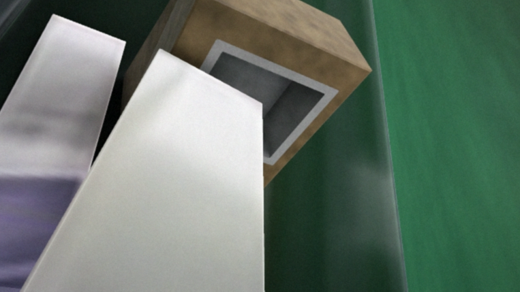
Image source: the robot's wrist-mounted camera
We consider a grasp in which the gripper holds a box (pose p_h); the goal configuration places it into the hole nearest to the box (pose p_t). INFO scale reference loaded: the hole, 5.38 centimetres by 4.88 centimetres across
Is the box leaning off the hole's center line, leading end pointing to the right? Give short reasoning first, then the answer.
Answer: Leading end at [189, 113]
50 mm back along its center line: [163, 198]
If it were straight, that would be at [185, 211]
The difference has a component of 19.2 px to the left
At about 3.0 px/mm, that's 19.2 / 3.0 = 6.4 mm
Its back end leans asin(6.4 / 50) = 7° that way, so its leading end points to the right
Final answer: yes
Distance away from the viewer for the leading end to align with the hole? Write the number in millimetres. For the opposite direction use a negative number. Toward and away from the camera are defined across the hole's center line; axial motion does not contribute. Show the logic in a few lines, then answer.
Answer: Leading end at [189, 113], hole at [248, 111]
Gap along the axis ≈ 8.2 mm
Pushed straight in, it lands at [189, 101]
Its miss has a component of 13.3 px toward the viewer
Scale that way ≈ 1.61 px/mm
Offset = 13.3 / 1.61 = 8.3 mm
Final answer: 8.3
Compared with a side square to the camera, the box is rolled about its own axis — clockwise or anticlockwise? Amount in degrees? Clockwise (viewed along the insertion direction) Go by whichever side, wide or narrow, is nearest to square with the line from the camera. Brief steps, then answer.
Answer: Across its leading end, its midline runs from [138, 88] to [236, 138]
Square to the camera, that would run from [135, 98] to [241, 128]
So it's rolled about 13° clockwise
Final answer: 13° clockwise
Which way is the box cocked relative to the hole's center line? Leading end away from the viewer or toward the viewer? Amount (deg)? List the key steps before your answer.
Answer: Leading end at [189, 113]
50 mm back along its center line: [163, 198]
If it were straight, that would be at [185, 211]
The difference has a component of 12.1 px toward the viewer
At about 1.8 px/mm, that's 12.1 / 1.8 = 6.7 mm
Its back end leans asin(6.7 / 50) = 8° that way, so its leading end points away from the viewer
Final answer: 8° away
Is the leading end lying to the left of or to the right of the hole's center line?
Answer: left
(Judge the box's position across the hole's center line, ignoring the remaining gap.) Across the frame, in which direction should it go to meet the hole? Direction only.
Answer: right
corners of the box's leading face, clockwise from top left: [159, 48], [262, 103], [213, 167], [120, 122]
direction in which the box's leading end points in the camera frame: [0.10, -0.52, 0.85]
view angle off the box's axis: 36°
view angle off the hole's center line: 42°
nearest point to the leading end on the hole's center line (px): [250, 123]
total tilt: 11°
